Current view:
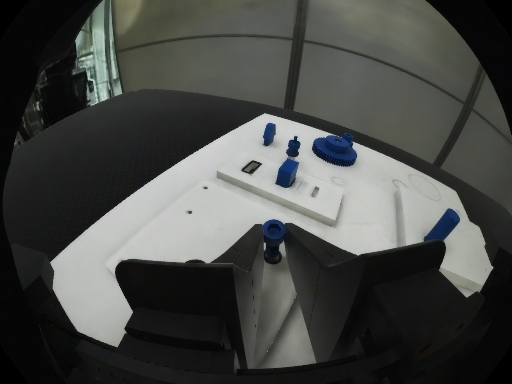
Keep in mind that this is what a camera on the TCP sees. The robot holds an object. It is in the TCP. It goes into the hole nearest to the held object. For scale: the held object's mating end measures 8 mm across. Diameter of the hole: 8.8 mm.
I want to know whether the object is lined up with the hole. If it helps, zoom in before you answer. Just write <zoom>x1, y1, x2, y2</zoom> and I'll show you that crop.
<zoom>220, 190, 320, 290</zoom>
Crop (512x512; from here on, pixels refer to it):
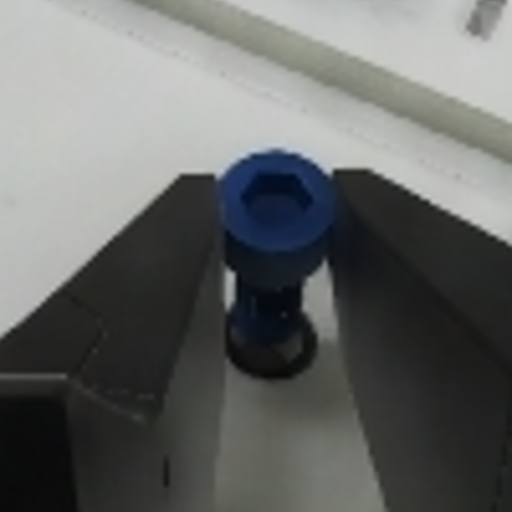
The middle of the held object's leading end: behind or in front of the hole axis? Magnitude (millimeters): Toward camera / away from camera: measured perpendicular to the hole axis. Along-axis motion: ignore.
behind, 1.4 mm
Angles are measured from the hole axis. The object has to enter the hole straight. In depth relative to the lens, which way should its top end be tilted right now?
Away from the lens
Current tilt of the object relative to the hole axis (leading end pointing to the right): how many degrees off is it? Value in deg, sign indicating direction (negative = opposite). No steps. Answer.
5
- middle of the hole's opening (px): (267, 336)
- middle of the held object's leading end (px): (266, 319)
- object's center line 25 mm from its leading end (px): (275, 213)
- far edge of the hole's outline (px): (276, 308)
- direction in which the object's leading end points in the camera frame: [0.03, 0.68, 0.73]
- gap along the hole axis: 1.4 mm
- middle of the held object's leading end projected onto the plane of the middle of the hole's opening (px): (264, 325)
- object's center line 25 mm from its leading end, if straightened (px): (303, 191)
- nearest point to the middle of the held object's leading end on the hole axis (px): (269, 330)
